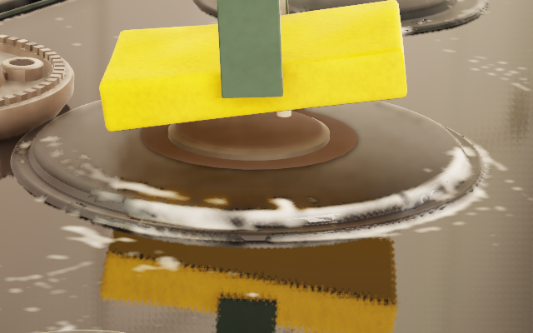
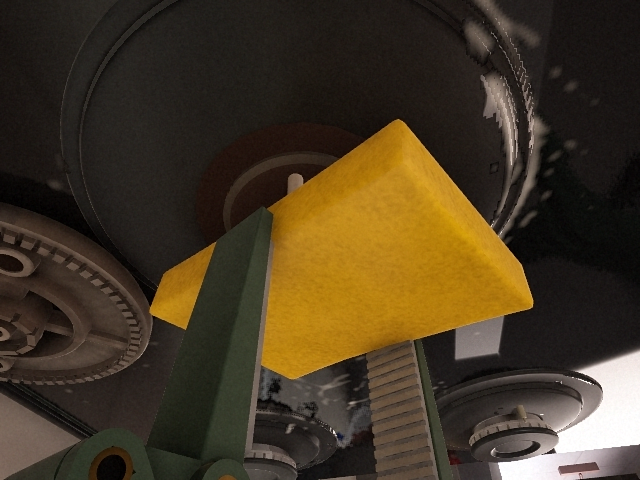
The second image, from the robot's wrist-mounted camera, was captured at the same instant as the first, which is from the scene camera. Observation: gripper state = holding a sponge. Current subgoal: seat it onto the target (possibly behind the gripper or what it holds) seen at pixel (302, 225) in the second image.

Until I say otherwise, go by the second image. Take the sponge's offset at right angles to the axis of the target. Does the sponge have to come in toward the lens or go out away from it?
in
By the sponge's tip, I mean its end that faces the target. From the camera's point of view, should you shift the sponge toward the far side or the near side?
The near side
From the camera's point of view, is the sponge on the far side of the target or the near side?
The far side
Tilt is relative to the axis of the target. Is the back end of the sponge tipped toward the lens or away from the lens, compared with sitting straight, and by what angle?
Away from the lens, 6°
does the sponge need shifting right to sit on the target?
no
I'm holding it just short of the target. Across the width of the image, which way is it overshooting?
To the right.
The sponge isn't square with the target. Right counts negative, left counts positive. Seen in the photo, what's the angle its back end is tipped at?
6°
